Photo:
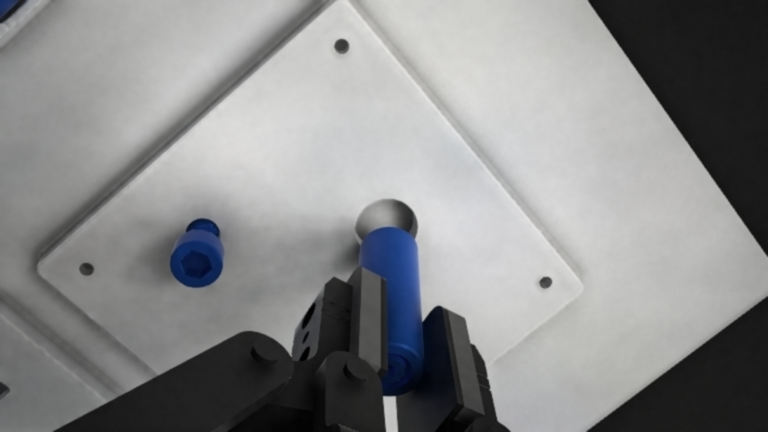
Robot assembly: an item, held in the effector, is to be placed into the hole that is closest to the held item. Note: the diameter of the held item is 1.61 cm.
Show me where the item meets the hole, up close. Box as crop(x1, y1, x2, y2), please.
crop(220, 150, 480, 410)
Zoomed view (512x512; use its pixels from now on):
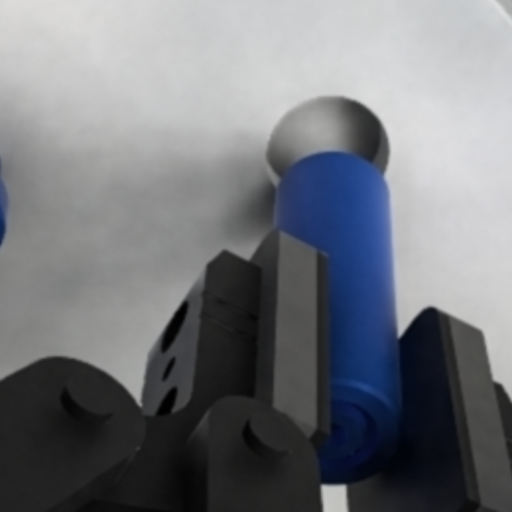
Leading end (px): (332, 198)
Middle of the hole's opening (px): (327, 154)
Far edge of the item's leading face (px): (349, 243)
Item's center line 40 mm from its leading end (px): (332, 383)
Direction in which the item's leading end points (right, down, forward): [0.01, -0.51, 0.86]
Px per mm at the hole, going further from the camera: 6.6
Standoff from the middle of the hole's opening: 2.4 mm

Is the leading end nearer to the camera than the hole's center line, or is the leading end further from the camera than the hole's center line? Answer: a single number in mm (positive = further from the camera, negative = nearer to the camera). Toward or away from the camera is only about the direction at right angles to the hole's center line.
5.5

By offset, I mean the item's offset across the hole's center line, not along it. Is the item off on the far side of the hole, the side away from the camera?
Yes

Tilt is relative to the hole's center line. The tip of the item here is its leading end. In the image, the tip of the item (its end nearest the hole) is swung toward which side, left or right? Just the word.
right

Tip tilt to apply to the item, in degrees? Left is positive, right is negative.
+10°

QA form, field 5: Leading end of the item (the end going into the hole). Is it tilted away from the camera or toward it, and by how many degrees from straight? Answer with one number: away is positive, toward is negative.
-7°

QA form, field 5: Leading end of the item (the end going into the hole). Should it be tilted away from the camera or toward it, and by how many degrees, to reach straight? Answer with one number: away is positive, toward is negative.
7°
